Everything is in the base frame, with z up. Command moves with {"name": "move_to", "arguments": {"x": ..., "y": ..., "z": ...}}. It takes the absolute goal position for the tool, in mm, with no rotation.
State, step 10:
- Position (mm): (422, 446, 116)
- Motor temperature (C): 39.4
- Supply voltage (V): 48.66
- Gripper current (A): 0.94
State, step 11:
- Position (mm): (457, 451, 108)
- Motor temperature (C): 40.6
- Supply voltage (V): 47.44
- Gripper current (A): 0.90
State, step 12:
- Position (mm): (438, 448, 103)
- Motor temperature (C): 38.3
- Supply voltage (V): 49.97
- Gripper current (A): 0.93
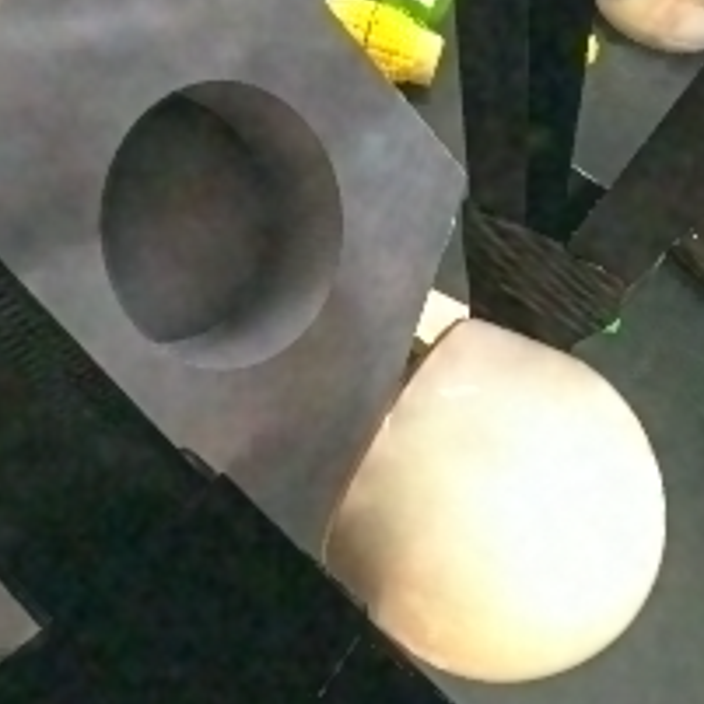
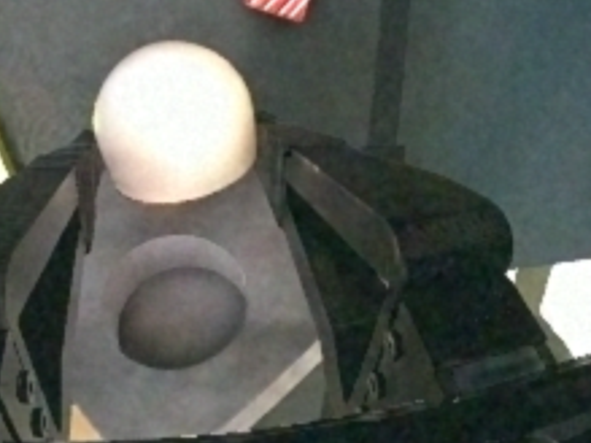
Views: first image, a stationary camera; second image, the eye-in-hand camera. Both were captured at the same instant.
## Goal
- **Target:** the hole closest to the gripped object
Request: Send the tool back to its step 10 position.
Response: {"name": "move_to", "arguments": {"x": 422, "y": 446, "z": 116}}
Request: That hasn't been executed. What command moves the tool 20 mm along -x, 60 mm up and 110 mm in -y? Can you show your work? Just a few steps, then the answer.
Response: Now at (438, 448, 103)
Move by (-20, -110, 60)
x: 438 - 20 = 418
y: 448 - 110 = 338
z: 103 + 60 = 163
=> {"name": "move_to", "arguments": {"x": 418, "y": 338, "z": 163}}
